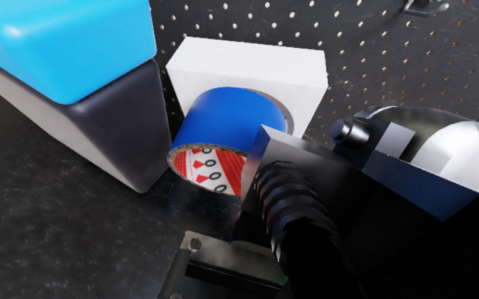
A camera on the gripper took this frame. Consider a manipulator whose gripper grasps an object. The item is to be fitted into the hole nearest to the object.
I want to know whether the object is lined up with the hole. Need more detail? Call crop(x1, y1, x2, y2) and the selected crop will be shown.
crop(110, 0, 310, 200)
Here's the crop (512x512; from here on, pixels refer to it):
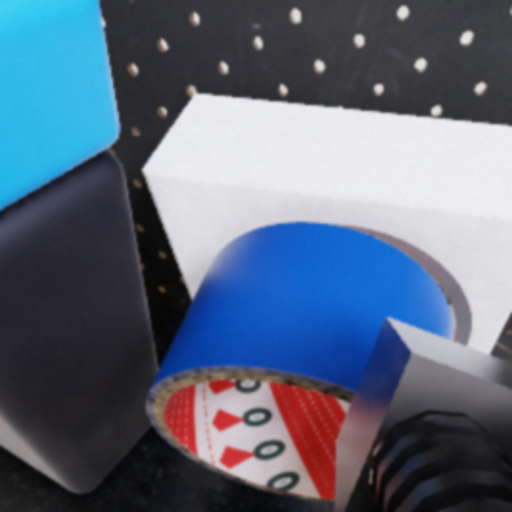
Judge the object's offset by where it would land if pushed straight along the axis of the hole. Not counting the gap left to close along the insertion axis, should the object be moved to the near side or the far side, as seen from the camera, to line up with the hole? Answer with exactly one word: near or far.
far
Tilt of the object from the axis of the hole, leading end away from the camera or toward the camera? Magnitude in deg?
away, 0.5°
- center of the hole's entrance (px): (345, 325)
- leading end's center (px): (325, 325)
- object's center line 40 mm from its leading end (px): (298, 428)
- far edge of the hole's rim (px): (330, 379)
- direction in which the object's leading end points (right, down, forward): [0.19, -0.83, 0.53]
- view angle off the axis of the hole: 51.1°
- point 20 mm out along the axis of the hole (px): (336, 366)
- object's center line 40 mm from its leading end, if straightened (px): (299, 428)
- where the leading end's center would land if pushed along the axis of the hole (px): (334, 288)
